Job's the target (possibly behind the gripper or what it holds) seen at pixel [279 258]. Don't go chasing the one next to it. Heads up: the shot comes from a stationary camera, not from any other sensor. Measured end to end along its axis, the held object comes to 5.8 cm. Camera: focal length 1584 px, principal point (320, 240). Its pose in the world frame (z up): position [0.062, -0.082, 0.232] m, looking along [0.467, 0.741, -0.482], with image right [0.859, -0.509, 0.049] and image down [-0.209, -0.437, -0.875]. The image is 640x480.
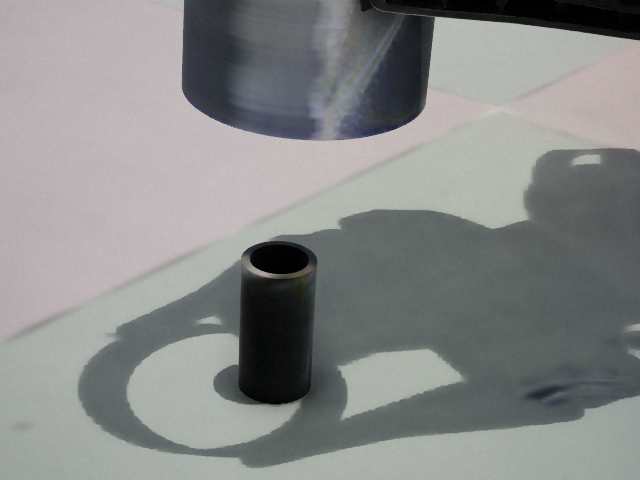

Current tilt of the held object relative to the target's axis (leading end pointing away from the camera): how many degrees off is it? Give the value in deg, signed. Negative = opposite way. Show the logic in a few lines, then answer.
If it were straight, the held object would be seen about 67° from end-on
It's seen about 68° from end-on
Its tail end leans 68 - 67 = 1° away from the camera, so its leading end points towards the camera
Final answer: -1
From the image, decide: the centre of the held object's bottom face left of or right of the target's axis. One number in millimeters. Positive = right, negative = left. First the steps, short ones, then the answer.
Leading end at (304, 90), target at (279, 258)
Gap along the axis ≈ 44.6 mm
Pushed straight on, it lands at (295, 265)
Its miss has a component of 16.9 px right
Scale that way ≈ 4.26 px/mm
Offset = 16.9 / 4.26 = 4.0 mm
Final answer: 4.0
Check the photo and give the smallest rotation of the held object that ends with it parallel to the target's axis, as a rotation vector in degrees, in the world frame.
[0, -1, 0]
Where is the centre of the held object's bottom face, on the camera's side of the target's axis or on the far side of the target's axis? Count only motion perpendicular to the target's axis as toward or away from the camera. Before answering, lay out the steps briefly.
Leading end at (304, 90), target at (279, 258)
Gap along the axis ≈ 44.6 mm
Pushed straight on, it lands at (295, 265)
Its miss has a component of 6.6 px towards the camera
Scale that way ≈ 2.11 px/mm
Offset = 6.6 / 2.11 = 3.1 mm
Final answer: Camera's side
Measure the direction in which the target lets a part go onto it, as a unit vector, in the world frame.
[0.00, 0.00, -1.00]
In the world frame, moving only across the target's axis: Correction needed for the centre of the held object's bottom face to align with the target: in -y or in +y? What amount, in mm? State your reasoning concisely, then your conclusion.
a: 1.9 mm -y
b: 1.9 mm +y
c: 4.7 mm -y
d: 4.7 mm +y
Move right ≈ -4.0 mm, along [0.86, -0.51, 0.00]
Move away from the camera ≈ 3.1 mm, along [0.51, 0.86, 0.00]
y: -4.0 × -0.51 + 3.1 × 0.86 = 4.7 mm
Final answer: d
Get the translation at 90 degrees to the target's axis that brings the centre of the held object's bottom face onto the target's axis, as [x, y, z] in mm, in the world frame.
[-1.8, 4.7, 0.0]
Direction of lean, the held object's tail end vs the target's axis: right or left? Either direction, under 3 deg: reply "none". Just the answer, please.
none
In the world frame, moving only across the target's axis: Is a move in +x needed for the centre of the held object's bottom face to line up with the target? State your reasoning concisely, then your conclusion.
Move right ≈ -4.0 mm, along [0.86, -0.51, 0.00]
Move away from the camera ≈ 3.1 mm, along [0.51, 0.86, 0.00]
x: -4.0 × 0.86 + 3.1 × 0.51 = -1.9 mm
Final answer: No
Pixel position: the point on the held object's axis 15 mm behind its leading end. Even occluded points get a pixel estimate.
(308, 26)
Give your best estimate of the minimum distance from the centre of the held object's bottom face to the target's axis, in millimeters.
5.1 mm
